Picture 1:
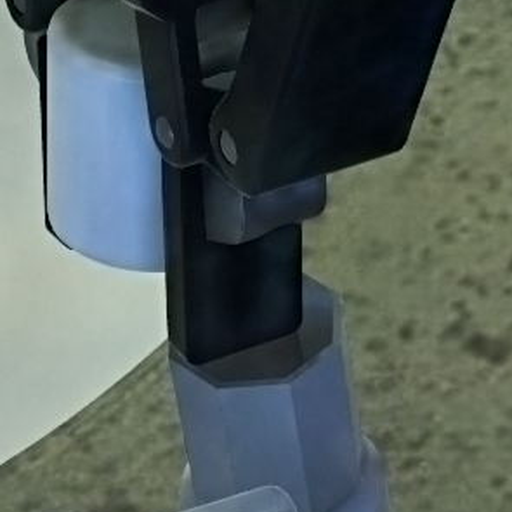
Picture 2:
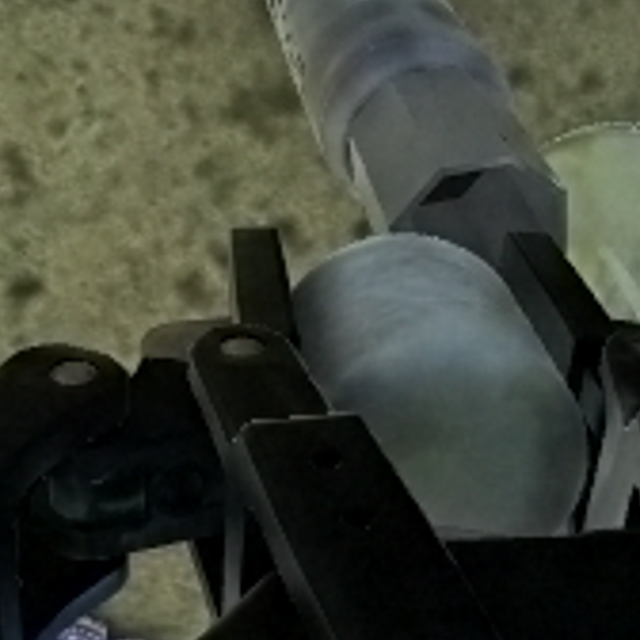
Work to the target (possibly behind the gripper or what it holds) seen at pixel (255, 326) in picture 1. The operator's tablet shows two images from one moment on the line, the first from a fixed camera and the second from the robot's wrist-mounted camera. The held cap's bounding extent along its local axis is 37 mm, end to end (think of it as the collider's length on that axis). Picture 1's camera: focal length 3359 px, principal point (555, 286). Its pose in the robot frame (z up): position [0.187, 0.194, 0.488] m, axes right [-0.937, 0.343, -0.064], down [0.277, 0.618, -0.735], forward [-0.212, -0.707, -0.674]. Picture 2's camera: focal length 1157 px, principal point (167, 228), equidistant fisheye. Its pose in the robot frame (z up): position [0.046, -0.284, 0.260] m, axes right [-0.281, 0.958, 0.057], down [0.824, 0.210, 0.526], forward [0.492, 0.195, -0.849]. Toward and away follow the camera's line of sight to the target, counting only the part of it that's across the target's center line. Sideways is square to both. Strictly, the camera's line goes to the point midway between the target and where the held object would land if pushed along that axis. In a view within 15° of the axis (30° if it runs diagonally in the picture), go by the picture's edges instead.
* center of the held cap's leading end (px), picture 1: (155, 221)
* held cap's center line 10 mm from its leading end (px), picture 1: (155, 167)
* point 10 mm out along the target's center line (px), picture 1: (247, 281)
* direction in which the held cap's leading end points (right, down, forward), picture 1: [-0.06, 0.85, 0.52]
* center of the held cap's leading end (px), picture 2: (396, 343)
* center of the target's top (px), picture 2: (480, 240)
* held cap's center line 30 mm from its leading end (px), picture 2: (434, 451)
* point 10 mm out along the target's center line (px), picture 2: (500, 277)
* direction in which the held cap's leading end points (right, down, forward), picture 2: [0.03, -0.33, 0.94]
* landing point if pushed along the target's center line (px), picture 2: (374, 280)
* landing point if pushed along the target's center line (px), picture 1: (169, 292)
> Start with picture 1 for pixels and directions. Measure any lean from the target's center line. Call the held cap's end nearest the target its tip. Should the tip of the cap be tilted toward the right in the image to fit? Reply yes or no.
yes
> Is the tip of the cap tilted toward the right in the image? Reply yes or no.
no
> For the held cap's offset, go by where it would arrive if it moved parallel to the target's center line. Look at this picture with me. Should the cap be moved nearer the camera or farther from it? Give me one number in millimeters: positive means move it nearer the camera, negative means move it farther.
+11.8 mm
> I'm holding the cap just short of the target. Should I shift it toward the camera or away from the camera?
I should shift it toward the camera.
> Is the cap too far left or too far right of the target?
left
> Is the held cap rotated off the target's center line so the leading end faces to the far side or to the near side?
near side
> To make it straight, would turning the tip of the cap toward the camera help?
No
